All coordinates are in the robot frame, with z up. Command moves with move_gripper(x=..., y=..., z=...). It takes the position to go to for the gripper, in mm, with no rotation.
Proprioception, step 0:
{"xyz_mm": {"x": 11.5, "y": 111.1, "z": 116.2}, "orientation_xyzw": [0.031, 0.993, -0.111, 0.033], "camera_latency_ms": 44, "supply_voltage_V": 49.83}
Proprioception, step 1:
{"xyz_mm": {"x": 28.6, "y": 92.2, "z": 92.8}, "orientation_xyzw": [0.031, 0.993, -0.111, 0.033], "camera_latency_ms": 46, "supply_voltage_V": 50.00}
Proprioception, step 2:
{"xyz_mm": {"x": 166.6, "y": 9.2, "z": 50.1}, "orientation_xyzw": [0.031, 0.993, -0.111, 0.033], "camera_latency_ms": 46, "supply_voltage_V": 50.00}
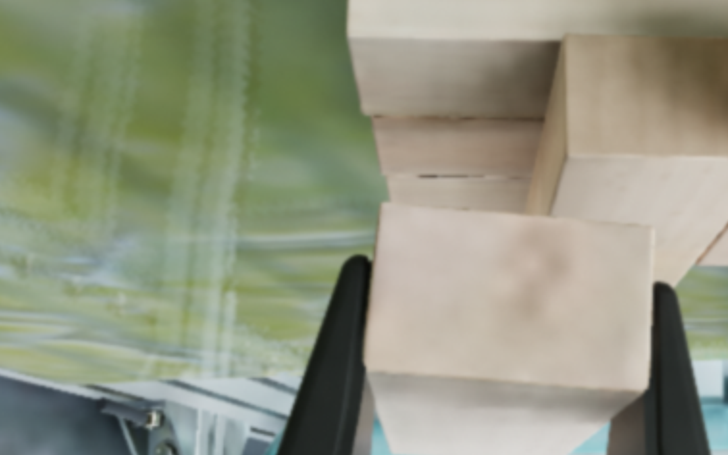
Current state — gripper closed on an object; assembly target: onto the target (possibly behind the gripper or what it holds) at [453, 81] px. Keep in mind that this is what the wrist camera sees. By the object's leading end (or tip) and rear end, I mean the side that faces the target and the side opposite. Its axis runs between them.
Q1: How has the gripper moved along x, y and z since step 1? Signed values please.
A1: {"x": 138.0, "y": -83.0, "z": -42.7}
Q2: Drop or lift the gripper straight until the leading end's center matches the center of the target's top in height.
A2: move_gripper(x=166.6, y=9.2, z=22.0)
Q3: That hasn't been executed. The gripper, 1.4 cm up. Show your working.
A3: Now at {"x": 166.6, "y": 9.2, "z": 50.1}
Move by {"x": 0.0, "y": 0.0, "z": 14.0}
x: 166.6 + 0.0 = 166.6
y: 9.2 + 0.0 = 9.2
z: 50.1 + 14.0 = 64.1
=> move_gripper(x=166.6, y=9.2, z=64.1)
